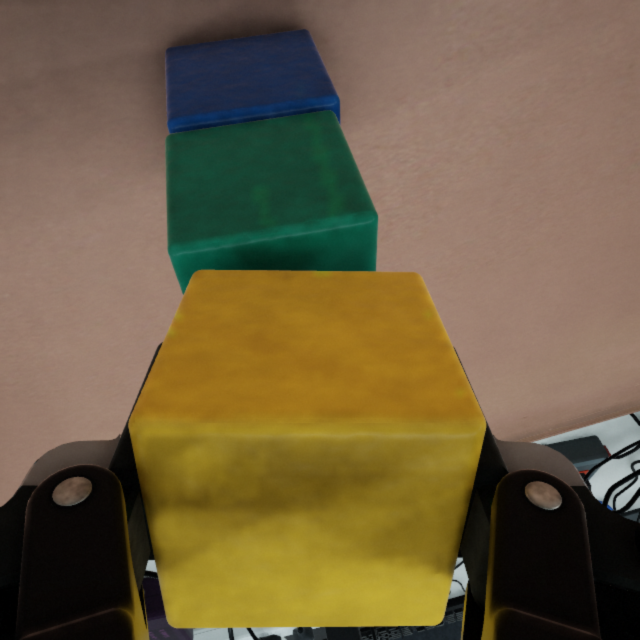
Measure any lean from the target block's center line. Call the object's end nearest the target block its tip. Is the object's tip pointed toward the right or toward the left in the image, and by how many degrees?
Toward the right, 7°
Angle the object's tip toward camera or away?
toward
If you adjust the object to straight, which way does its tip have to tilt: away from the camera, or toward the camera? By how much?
Toward the camera, 21 degrees
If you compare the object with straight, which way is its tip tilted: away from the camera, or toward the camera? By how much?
Away from the camera, 21 degrees
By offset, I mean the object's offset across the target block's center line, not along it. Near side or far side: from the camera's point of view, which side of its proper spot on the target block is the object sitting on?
Far side
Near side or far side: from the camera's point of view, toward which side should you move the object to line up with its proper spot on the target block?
Near side
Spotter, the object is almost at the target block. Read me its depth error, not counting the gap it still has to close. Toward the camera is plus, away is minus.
-1 mm
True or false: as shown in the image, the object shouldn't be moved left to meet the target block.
False
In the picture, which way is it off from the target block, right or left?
right
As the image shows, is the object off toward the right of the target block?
Yes
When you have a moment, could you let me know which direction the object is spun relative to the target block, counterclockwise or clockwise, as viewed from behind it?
Clockwise
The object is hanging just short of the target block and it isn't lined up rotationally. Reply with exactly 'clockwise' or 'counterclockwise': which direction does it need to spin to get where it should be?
counterclockwise
